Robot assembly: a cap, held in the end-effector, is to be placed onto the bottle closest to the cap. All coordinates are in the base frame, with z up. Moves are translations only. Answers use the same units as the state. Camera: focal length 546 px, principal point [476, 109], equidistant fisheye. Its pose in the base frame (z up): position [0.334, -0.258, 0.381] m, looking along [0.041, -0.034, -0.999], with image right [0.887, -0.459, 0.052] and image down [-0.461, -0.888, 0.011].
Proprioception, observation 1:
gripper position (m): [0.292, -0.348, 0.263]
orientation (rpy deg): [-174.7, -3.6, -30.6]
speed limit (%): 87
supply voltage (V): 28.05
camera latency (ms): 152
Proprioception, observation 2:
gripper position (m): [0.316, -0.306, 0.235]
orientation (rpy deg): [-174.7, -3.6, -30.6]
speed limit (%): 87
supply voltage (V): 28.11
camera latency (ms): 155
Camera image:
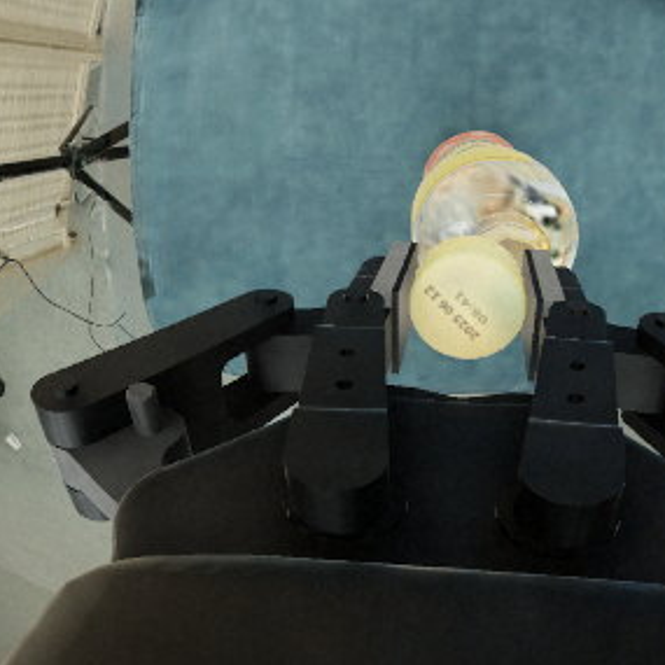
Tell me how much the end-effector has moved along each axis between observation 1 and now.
[0.024, 0.042, -0.028]
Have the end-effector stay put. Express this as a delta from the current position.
[0.000, 0.000, 0.000]
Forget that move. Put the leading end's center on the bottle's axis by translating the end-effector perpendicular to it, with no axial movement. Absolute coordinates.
[0.328, -0.313, 0.235]
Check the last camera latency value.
155 ms
